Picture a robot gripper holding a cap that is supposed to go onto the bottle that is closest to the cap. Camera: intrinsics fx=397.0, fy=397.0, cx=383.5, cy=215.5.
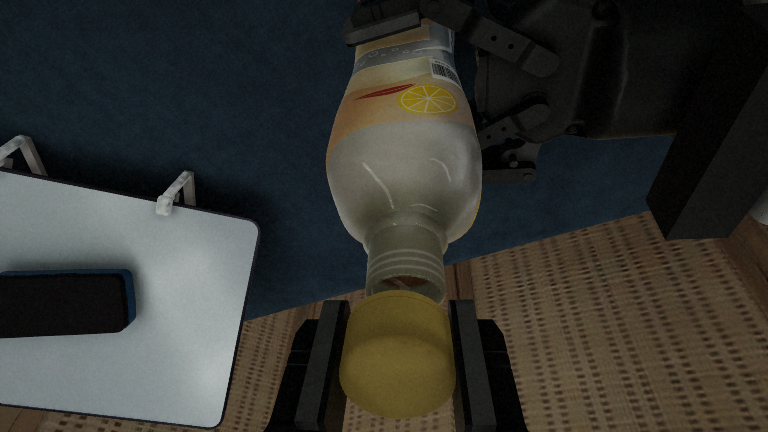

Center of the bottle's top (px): (405, 296)
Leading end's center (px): (398, 330)
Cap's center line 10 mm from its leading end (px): (397, 356)
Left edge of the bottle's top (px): (364, 295)
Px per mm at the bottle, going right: 3.1
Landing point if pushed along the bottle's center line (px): (399, 292)
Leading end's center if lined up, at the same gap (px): (404, 333)
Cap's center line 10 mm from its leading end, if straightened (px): (398, 363)

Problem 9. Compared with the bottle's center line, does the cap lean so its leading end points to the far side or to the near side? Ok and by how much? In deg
19° to the far side

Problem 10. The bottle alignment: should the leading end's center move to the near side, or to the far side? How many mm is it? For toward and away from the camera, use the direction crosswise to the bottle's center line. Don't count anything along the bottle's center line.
2 mm to the far side

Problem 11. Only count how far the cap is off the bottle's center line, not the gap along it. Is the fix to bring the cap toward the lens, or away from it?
Away from the lens, 2 mm.
